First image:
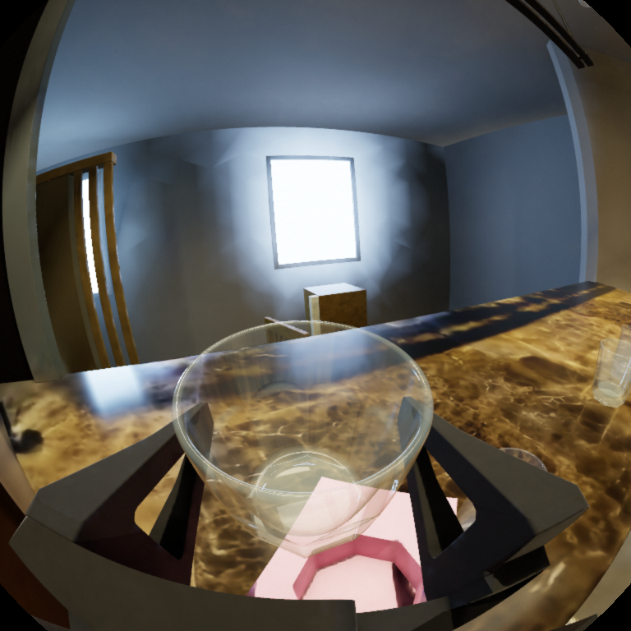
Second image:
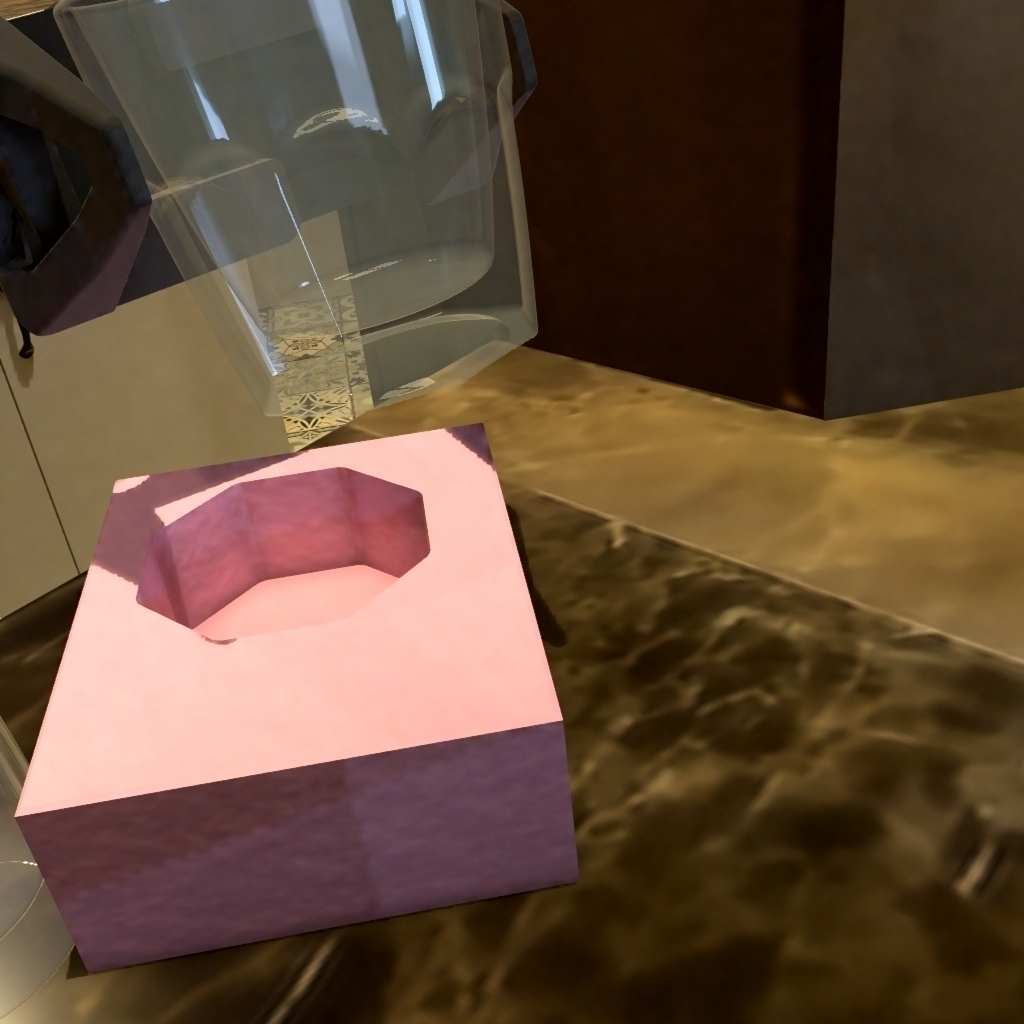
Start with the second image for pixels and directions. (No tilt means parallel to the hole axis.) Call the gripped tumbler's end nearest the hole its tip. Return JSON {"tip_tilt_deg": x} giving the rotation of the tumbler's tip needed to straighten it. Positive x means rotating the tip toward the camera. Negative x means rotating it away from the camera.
{"tip_tilt_deg": -9}

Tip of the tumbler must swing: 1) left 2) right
1

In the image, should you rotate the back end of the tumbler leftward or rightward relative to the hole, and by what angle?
Rightward, 8°

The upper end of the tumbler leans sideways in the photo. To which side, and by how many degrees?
Left, 8°

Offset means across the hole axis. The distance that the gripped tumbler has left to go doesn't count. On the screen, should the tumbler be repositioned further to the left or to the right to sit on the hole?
It should be repositioned further to the left.

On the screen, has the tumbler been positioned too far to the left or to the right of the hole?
It has been positioned too far to the right.

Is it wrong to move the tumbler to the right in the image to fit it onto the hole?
Yes

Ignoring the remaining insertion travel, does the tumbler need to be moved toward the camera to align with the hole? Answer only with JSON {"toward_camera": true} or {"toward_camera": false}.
{"toward_camera": false}
